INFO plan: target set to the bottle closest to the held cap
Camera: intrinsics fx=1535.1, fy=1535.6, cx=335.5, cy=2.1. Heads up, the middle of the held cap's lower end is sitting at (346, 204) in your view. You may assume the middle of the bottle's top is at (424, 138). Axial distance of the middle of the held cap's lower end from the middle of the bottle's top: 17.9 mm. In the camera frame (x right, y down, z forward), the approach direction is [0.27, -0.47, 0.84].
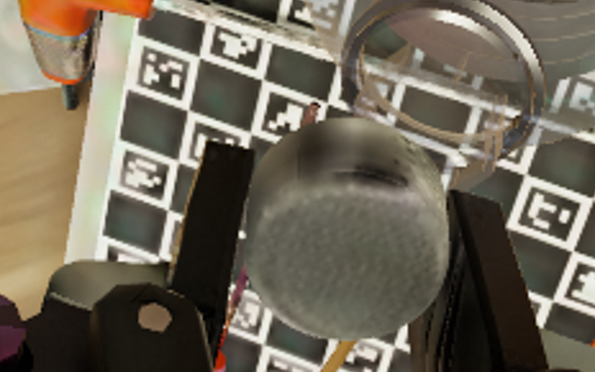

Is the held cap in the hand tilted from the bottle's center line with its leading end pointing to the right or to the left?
left

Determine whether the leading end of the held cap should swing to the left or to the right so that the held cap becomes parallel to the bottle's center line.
right

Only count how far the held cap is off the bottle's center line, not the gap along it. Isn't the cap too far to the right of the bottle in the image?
No

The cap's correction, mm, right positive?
6 mm

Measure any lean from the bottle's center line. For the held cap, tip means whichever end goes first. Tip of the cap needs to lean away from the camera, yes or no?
No

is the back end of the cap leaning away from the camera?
no
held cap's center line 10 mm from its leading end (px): (346, 252)
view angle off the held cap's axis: 35 degrees
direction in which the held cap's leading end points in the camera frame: [0.01, -0.47, 0.88]
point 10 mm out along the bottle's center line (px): (407, 179)
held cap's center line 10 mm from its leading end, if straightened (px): (325, 252)
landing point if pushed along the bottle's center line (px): (380, 129)
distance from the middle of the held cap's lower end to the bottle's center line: 6 mm
